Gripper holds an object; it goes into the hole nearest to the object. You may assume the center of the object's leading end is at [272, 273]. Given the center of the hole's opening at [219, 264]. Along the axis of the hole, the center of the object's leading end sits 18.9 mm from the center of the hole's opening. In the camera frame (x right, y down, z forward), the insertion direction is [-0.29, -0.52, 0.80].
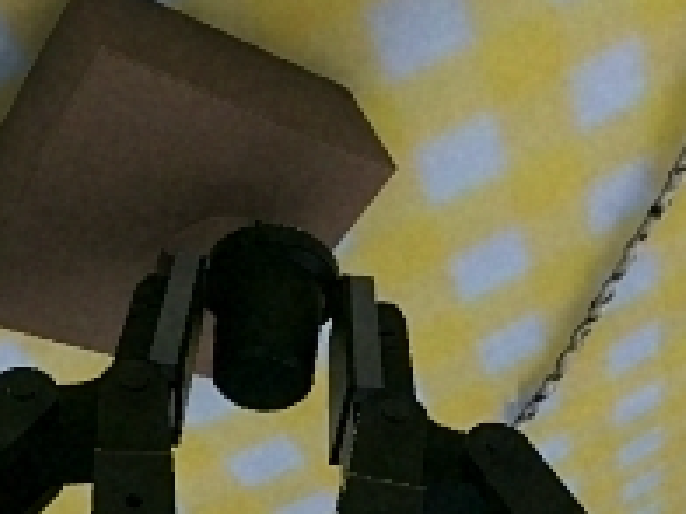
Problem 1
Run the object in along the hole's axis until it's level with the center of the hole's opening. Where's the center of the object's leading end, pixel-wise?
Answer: [251, 220]

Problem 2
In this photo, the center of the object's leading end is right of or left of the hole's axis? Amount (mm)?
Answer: right, 11.2 mm

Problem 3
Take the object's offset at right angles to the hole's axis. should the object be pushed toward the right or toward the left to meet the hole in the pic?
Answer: toward the left

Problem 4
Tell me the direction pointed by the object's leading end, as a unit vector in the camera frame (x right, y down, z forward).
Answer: [0.04, -0.51, 0.86]

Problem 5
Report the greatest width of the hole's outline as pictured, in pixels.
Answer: 128 px

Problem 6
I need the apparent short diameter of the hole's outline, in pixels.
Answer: 90 px

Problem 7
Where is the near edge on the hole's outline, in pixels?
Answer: [201, 220]

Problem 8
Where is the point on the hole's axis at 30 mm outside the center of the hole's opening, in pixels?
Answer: [248, 353]

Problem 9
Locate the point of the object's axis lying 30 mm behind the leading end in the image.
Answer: [263, 373]

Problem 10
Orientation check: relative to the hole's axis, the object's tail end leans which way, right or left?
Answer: left

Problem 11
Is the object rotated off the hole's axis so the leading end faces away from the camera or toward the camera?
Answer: away

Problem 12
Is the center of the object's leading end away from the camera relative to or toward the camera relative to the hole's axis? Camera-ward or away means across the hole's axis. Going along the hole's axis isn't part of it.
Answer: toward

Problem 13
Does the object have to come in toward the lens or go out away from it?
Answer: out
